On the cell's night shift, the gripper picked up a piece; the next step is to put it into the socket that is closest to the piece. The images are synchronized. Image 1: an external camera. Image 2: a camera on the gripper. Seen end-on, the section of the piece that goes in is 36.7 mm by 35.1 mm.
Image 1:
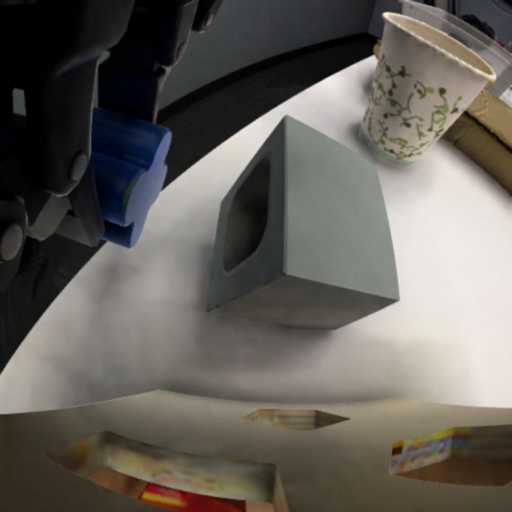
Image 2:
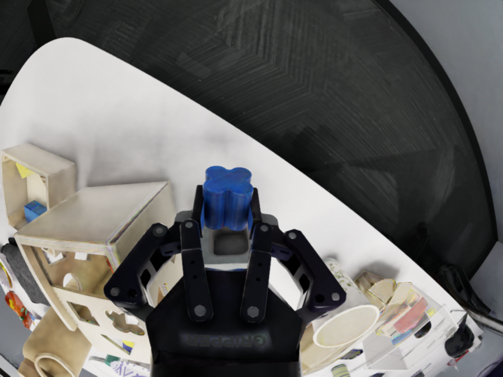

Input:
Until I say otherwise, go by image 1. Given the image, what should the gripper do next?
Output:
Tilt the piece's tail end 3° toward the bottom of the picture and 9° toward the viewer, pivoting on its leading end. Shift the piece 1.2 mm toward the top of the picture and 1.8 mm toward the viewer. Then guide it straight in.
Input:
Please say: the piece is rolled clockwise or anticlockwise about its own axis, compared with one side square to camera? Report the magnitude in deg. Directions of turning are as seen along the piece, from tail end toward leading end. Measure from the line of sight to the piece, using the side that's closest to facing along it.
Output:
32° anticlockwise
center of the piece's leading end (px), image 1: [149, 190]
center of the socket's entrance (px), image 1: [244, 215]
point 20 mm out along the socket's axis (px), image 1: [190, 198]
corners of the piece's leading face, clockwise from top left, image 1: [175, 118], [166, 180], [132, 256], [121, 208]
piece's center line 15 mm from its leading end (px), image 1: [111, 177]
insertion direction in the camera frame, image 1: [0.89, 0.23, 0.39]
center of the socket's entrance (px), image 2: [229, 239]
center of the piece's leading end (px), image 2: [225, 215]
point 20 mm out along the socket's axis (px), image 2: [227, 227]
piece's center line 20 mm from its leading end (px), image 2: [226, 198]
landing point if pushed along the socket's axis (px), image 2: [229, 237]
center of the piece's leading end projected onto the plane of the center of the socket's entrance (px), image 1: [242, 217]
